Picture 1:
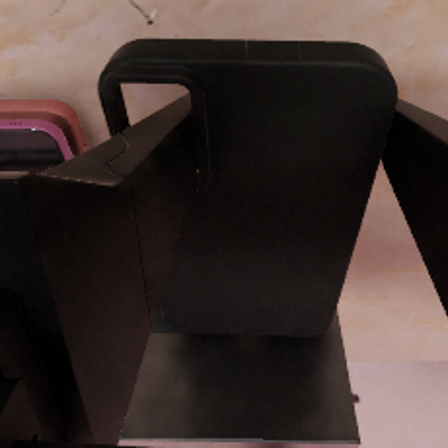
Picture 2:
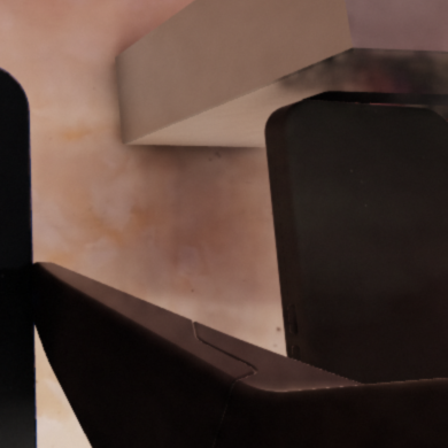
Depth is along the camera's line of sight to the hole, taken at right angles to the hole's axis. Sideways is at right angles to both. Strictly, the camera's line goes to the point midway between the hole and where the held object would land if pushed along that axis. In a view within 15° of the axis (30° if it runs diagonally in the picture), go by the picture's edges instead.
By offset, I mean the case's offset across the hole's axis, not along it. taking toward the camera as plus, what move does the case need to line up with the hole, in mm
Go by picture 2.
-20 mm
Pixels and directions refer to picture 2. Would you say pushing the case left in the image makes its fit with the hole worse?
Yes
